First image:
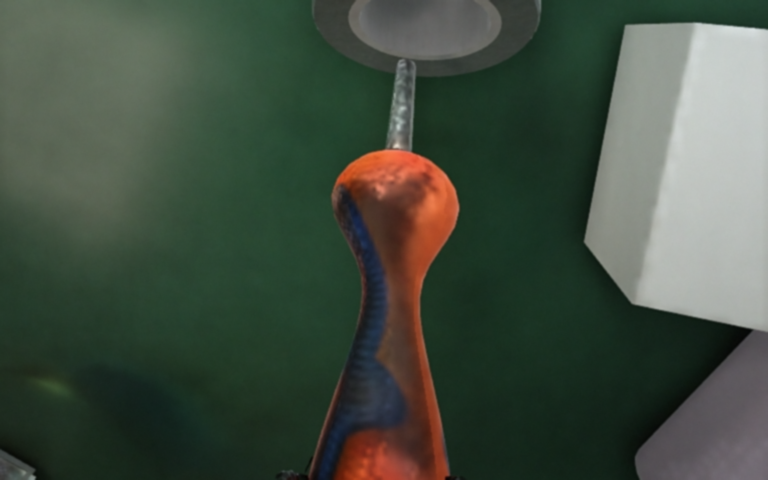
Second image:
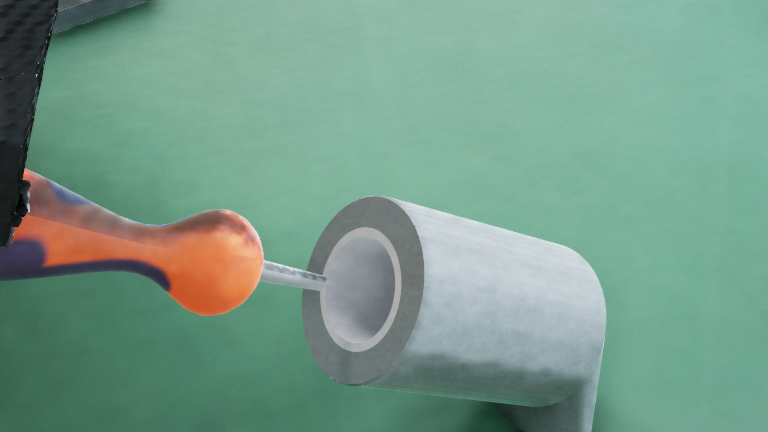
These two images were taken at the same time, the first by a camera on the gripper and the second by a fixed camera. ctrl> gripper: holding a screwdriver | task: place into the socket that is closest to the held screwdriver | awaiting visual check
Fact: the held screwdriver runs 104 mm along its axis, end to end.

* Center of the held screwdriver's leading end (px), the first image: (406, 62)
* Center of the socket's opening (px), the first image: (424, 24)
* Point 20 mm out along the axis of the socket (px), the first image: (418, 137)
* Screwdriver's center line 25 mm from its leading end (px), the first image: (396, 206)
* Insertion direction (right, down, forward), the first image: [0.06, -0.97, 0.22]
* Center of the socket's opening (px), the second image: (358, 288)
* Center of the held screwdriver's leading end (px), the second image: (324, 283)
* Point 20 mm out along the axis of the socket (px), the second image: (275, 272)
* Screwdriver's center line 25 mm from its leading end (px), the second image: (212, 263)
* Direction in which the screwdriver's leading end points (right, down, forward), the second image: [0.76, 0.19, 0.63]
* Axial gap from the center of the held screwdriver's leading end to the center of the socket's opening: 6.1 mm
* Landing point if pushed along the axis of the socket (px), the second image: (348, 288)
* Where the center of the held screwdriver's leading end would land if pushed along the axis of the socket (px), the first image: (408, 29)

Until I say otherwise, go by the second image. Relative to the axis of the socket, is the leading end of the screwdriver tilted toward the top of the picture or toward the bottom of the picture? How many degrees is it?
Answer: 1 deg up

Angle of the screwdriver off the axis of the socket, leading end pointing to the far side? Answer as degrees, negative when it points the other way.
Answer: -1

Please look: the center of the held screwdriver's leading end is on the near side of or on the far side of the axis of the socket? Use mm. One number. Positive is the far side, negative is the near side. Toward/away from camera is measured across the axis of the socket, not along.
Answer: 3.1

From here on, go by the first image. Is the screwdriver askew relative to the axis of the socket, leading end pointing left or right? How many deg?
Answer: 0 deg
